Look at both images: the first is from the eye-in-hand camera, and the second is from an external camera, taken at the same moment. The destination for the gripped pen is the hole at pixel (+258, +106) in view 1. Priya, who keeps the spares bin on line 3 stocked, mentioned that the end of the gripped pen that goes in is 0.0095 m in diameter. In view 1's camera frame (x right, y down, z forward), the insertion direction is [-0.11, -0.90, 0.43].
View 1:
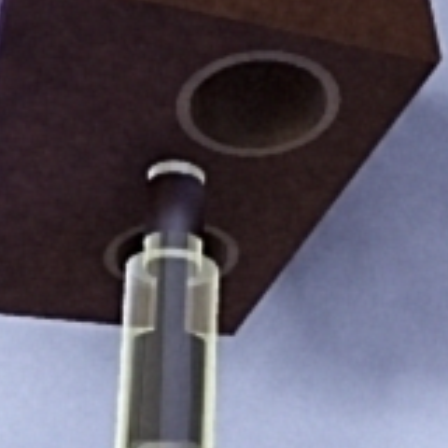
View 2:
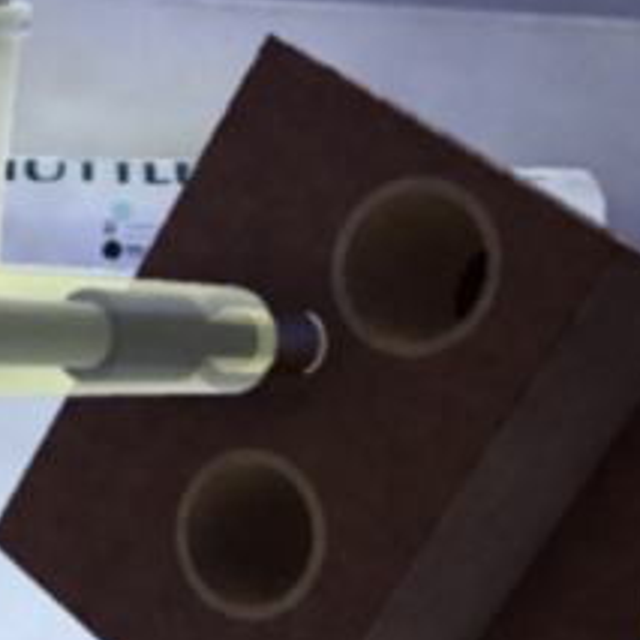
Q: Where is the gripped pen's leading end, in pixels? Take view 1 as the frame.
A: [176, 175]
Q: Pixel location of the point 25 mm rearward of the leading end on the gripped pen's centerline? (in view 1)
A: [167, 391]
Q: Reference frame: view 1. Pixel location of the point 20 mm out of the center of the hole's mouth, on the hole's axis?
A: [276, 275]
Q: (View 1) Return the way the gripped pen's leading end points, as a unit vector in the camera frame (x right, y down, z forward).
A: [-0.01, -0.93, 0.36]
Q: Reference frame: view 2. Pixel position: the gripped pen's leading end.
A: [300, 342]
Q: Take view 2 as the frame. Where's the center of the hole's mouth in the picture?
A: [413, 266]
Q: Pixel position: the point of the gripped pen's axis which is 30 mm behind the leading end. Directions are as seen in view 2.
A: [95, 335]
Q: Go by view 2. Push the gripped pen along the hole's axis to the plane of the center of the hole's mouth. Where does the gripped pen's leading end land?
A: [306, 343]
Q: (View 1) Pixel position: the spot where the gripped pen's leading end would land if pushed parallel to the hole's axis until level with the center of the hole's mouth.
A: [175, 164]
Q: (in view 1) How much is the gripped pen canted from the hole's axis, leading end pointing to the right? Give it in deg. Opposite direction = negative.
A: 6
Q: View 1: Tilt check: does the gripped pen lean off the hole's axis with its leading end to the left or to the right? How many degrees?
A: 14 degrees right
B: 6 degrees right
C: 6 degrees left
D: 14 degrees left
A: B
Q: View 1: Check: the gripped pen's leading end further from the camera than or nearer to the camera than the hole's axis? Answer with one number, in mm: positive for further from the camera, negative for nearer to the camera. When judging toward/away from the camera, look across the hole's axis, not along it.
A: 9.0
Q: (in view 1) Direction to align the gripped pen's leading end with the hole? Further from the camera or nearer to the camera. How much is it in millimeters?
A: Nearer, 9.0 mm
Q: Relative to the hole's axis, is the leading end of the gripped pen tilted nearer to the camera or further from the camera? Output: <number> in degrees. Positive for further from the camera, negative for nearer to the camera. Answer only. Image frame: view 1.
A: -5
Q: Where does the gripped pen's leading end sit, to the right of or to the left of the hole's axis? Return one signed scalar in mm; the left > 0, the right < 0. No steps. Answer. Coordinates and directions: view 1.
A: 9.3
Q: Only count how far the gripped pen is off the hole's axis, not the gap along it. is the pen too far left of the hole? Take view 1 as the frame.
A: yes
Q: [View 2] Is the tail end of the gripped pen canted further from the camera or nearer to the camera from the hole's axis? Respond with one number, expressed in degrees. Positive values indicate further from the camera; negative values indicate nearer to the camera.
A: 5
